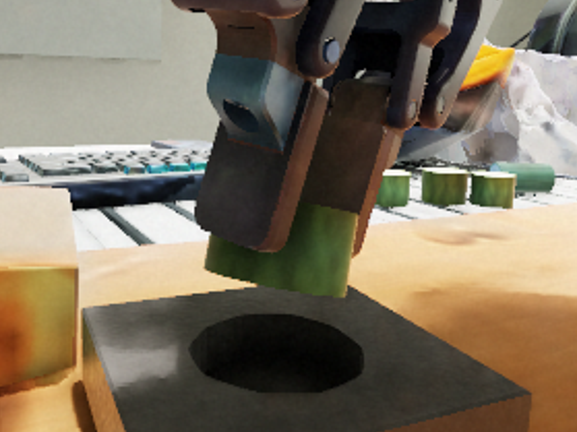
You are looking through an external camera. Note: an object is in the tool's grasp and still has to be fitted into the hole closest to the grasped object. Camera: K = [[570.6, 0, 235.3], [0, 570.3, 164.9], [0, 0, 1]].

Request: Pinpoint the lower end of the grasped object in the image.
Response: (274, 280)

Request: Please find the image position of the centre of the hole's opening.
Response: (276, 348)

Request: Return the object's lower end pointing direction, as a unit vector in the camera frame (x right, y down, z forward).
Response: [-0.18, 0.98, -0.10]

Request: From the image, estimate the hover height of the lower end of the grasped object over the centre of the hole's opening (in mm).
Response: 11.8

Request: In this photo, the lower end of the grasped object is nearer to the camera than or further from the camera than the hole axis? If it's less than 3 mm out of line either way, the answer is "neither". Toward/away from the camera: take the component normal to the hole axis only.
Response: Further

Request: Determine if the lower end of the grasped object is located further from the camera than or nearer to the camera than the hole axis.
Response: Further

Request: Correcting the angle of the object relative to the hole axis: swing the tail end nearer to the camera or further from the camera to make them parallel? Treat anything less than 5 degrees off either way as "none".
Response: Nearer

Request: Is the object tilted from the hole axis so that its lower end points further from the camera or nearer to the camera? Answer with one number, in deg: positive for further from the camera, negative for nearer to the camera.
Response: -14
